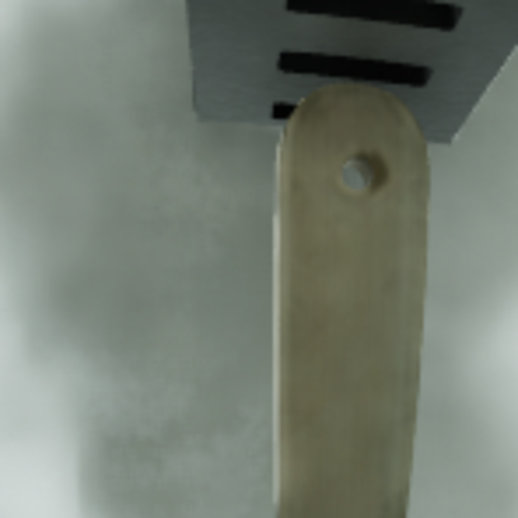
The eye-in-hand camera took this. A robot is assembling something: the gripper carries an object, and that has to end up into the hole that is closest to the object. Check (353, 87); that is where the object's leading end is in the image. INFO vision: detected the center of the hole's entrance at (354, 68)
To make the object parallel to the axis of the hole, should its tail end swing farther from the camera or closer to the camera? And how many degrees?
Closer, 11.0°
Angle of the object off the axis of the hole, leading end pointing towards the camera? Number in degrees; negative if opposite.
11.0
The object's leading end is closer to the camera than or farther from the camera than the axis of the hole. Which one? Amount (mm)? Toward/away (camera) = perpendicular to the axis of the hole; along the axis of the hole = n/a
0 mm
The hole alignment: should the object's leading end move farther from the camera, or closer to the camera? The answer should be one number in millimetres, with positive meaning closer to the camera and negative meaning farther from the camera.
0
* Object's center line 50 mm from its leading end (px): (348, 339)
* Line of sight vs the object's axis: 73.1°
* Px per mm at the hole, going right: 5.2
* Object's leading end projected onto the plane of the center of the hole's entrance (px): (354, 67)
